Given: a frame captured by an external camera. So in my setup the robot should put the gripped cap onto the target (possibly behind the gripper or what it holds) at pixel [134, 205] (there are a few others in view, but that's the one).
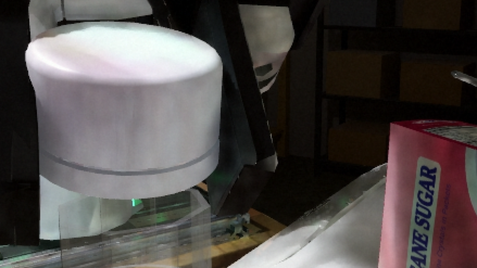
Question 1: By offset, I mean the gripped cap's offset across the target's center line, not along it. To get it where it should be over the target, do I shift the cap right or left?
right
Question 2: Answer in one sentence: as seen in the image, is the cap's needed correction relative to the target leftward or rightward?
Its needed correction is rightward.
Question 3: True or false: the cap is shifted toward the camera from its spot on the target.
False
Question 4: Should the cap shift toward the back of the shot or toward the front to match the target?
Toward the front
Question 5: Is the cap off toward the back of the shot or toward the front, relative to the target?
Toward the back
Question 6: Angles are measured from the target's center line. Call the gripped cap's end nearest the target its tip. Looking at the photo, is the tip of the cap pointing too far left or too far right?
It's pointing too far left.
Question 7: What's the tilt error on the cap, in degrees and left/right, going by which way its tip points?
3° left
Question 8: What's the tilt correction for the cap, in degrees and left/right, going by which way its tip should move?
3° right
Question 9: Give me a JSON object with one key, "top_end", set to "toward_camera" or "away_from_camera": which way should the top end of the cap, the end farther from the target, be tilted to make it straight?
{"top_end": "away_from_camera"}
